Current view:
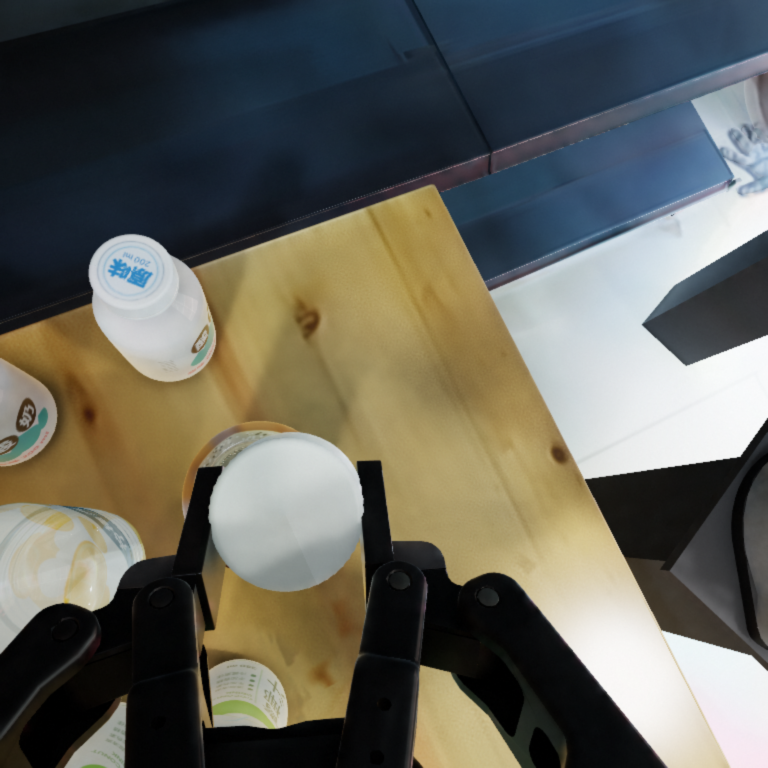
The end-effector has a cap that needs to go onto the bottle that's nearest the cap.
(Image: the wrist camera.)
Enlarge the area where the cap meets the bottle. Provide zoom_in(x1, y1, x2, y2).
zoom_in(160, 390, 420, 650)
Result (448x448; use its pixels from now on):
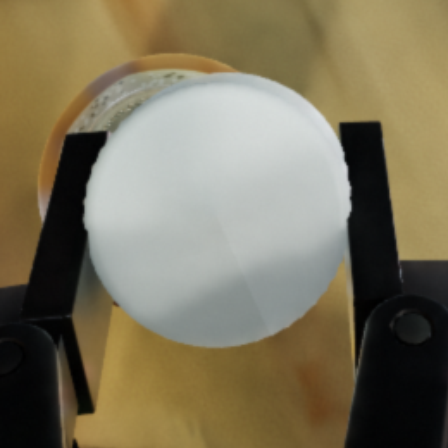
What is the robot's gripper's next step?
Swing the cap's tail end 6° right and 12° up in the image, pivoting on its bottom. Shift the cap 11.5 mm left and 6.4 mm up in the image. Then slide it straight on.
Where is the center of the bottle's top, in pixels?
(163, 167)
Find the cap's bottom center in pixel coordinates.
(227, 196)
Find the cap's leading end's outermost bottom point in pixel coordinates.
(226, 320)
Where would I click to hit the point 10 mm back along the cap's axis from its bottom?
(221, 208)
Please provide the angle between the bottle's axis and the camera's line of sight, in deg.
4
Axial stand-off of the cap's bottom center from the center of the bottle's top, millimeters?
Can't tell exactly from nearly end-on: probably 36 to 59 mm. A look from the side would settle it.
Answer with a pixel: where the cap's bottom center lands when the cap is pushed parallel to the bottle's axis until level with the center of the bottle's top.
(223, 202)
